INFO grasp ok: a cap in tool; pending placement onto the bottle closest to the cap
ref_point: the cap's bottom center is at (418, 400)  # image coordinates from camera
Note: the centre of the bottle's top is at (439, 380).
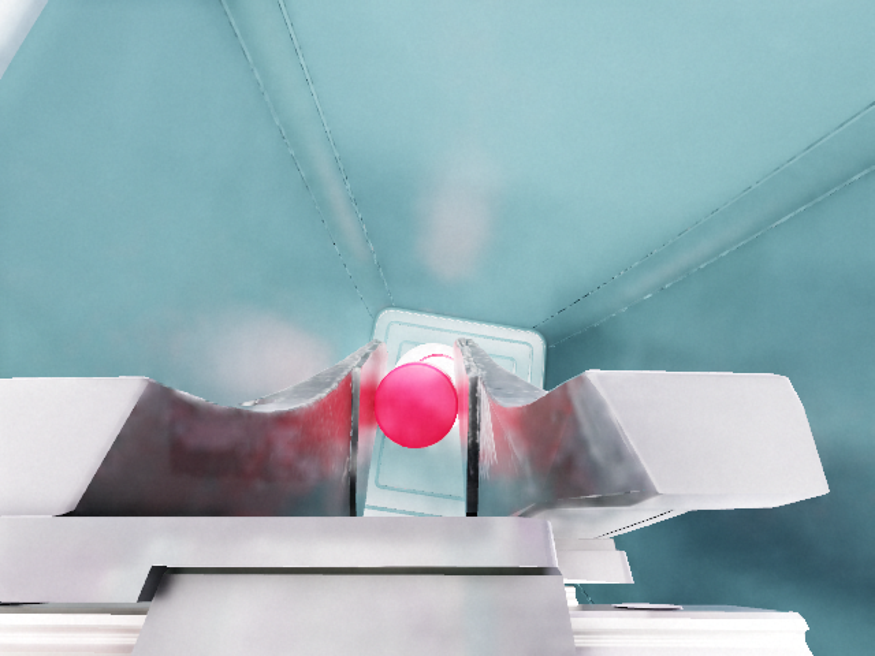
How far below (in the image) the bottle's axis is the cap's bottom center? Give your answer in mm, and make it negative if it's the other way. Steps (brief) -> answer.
Bottom at (418, 400), bottle at (439, 380)
Gap along the axis ≈ 34.9 mm
Pushed straight on, it lands at (418, 400)
Its miss has a component of 20.0 px down in the image
Scale that way ≈ 2.01 px/mm
Offset = 20.0 / 2.01 = 10.0 mm
Final answer: 10.0
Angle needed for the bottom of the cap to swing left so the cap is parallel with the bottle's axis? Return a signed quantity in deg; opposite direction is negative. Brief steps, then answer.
Bottom at (418, 400)
10 mm back along its center line: (416, 404)
If it were straight, that would be at (418, 400)
The difference has a component of 2.2 px left
At about 2.7 px/mm, that's 2.2 / 2.7 = 0.8 mm
Its top leans asin(0.8 / 10) = 5° that way, so its bottom points right
Final answer: 5
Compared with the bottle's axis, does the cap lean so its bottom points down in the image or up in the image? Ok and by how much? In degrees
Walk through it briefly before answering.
Bottom at (418, 400)
10 mm back along its center line: (416, 404)
If it were straight, that would be at (418, 400)
The difference has a component of 4.0 px down in the image
At about 2.76 px/mm, that's 4.0 / 2.76 = 1.4 mm
Its top leans asin(1.4 / 10) = 8° that way, so its bottom points up in the image
Final answer: up, 8 deg
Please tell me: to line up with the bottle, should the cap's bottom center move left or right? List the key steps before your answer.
Bottom at (418, 400), bottle at (439, 380)
Gap along the axis ≈ 34.9 mm
Pushed straight on, it lands at (418, 400)
Its miss has a component of 20.1 px left
Scale that way ≈ 1.97 px/mm
Offset = 20.1 / 1.97 = 10.2 mm
Final answer: right
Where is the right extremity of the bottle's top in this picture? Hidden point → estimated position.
(463, 380)
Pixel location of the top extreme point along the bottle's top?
(439, 356)
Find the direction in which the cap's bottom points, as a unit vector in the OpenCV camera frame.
[0.03, 0.07, 1.00]
